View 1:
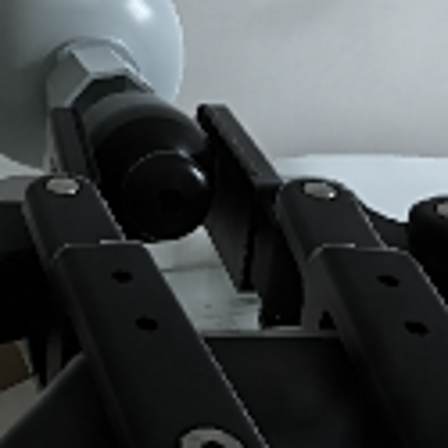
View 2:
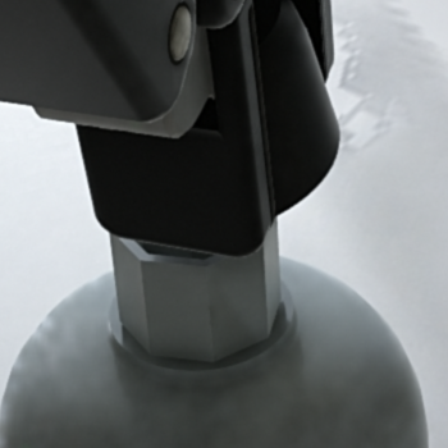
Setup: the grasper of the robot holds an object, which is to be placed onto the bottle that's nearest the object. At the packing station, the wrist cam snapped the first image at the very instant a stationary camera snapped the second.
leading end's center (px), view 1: (130, 153)
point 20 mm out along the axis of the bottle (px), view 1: (140, 153)
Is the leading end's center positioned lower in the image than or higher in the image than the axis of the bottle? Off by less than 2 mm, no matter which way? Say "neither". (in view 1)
lower
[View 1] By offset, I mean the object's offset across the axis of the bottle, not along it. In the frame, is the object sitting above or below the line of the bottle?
Below
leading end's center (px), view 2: (240, 165)
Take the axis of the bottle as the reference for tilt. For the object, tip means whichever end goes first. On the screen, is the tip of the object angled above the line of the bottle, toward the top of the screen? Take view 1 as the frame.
No
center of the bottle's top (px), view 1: (110, 114)
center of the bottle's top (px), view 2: (192, 215)
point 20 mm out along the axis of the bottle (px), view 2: (182, 86)
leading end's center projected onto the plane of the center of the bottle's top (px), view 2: (243, 211)
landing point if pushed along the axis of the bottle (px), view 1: (119, 139)
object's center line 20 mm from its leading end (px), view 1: (149, 176)
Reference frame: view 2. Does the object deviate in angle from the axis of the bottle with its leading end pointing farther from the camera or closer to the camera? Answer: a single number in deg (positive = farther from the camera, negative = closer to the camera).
+3
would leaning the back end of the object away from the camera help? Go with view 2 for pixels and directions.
yes
